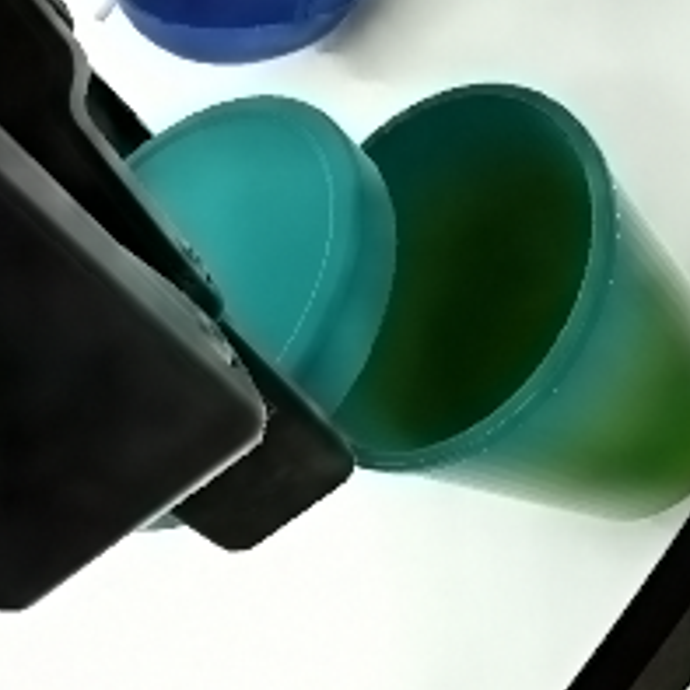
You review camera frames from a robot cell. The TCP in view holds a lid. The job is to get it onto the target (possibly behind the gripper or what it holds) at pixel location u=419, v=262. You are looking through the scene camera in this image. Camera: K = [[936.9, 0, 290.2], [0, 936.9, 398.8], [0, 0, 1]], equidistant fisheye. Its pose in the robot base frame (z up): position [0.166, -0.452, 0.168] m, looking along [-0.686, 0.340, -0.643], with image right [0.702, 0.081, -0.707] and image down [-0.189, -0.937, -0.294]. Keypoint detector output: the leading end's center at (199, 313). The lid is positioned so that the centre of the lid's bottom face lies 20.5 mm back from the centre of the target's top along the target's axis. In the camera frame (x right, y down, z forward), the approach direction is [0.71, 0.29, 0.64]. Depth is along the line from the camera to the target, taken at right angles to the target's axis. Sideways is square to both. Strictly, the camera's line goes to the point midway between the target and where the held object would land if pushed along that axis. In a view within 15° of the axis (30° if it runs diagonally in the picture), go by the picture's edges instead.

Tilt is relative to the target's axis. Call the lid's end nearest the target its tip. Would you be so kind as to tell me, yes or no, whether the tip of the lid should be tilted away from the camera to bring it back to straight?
No

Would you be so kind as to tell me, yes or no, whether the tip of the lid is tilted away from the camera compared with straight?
Yes

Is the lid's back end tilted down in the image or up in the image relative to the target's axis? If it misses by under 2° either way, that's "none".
Up

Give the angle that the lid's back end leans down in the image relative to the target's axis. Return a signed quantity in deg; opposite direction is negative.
-9

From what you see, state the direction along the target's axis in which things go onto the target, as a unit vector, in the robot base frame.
[0.00, 0.00, -1.00]

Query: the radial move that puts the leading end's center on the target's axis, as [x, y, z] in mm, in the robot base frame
[27.6, 9.2, 0.0]

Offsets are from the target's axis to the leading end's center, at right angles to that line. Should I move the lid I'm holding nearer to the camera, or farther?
I should move it nearer.

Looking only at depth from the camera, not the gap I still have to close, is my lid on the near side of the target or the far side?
It's on the far side.

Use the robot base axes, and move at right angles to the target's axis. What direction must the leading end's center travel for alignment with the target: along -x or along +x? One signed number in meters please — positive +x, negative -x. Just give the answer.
+0.028
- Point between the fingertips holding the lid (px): (237, 353)
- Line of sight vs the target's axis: 47°
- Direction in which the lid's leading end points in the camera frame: [0.58, 0.40, 0.71]
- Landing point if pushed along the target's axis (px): (290, 355)
